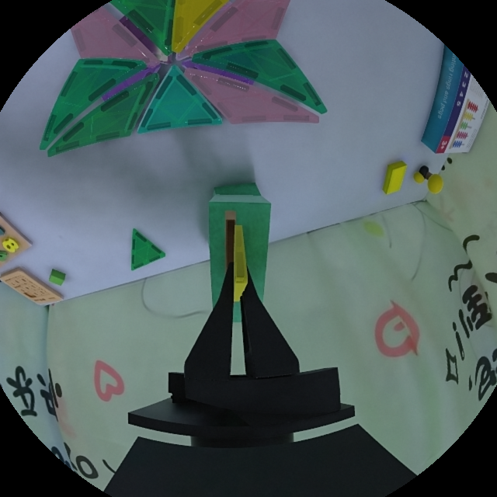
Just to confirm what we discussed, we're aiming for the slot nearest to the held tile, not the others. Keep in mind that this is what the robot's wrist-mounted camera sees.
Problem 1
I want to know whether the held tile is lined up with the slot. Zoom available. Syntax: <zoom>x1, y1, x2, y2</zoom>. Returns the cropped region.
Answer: <zoom>100, 180, 310, 390</zoom>
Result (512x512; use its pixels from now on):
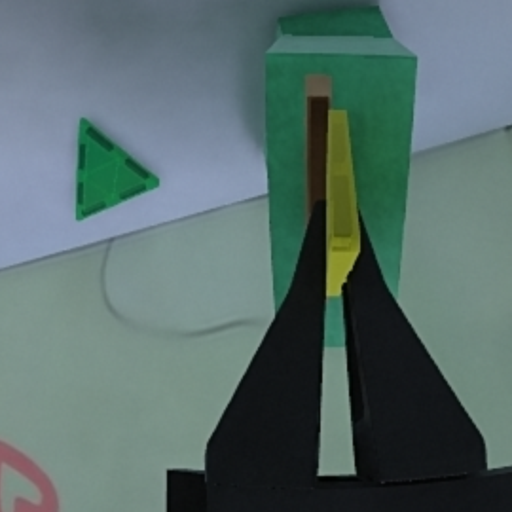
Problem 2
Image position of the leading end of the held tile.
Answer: [334, 210]
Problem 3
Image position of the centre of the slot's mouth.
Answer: [317, 201]
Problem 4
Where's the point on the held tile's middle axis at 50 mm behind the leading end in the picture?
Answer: [337, 310]
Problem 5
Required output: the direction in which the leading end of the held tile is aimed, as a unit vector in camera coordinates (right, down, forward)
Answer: [-0.06, -0.42, 0.90]
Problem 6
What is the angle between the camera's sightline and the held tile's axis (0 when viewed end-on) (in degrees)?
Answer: 30 deg
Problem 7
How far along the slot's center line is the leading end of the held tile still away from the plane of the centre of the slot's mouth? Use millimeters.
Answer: 3.1 mm
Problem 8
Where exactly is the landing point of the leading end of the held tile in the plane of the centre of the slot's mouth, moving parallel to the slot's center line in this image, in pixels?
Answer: [334, 206]
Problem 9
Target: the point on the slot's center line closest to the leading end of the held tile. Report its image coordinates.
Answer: [316, 205]
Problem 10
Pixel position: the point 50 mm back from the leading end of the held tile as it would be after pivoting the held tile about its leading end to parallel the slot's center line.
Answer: [338, 301]
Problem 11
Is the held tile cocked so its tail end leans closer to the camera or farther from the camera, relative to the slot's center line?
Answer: farther
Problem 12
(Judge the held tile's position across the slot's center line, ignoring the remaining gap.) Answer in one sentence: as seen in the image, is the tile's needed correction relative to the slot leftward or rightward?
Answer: Its needed correction is leftward.
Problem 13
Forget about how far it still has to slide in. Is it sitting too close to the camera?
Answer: No
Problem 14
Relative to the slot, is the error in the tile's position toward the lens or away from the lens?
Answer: Away from the lens
